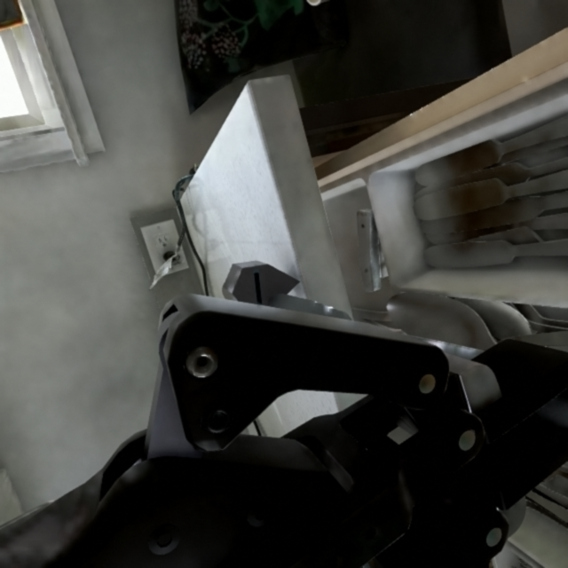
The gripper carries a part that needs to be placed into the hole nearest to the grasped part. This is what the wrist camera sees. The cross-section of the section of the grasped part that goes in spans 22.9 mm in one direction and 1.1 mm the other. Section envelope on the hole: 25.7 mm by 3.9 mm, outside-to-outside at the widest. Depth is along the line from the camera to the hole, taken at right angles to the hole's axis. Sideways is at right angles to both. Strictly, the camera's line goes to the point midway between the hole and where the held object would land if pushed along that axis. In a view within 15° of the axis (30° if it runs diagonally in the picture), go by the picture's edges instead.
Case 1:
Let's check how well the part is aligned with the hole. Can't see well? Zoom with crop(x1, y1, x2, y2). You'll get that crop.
crop(220, 250, 320, 350)
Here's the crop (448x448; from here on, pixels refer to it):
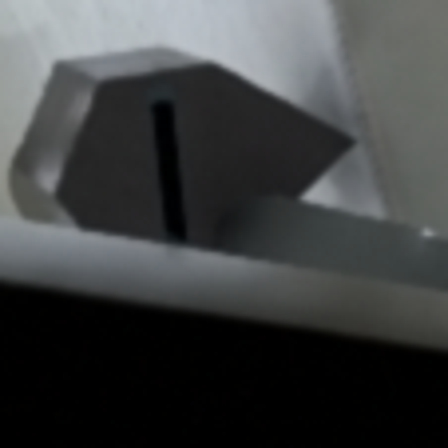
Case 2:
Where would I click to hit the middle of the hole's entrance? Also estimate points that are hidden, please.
(169, 174)
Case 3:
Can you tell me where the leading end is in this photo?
(211, 250)
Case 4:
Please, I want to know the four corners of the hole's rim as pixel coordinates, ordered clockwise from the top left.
(151, 102), (172, 99), (187, 244), (166, 248)
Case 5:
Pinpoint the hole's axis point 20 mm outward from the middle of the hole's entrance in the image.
(208, 194)
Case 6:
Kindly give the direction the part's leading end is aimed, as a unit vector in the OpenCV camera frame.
[-0.46, -0.09, 0.88]
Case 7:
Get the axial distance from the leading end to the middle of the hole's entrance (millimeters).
15.5 mm
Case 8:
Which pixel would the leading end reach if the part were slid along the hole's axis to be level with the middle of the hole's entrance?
(181, 231)
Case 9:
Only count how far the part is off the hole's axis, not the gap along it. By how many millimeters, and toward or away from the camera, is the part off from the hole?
7.3 mm away from the camera.
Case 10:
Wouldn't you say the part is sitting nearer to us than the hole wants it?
No
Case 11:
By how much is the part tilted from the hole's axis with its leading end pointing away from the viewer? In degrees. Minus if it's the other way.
-2.6
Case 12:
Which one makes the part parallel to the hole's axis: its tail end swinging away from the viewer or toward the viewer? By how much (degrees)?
Toward, 2.6 degrees
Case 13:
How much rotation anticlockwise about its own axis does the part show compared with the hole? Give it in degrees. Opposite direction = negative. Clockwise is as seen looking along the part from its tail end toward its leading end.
-11.5
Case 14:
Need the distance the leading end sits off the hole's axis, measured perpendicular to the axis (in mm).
10.5 mm
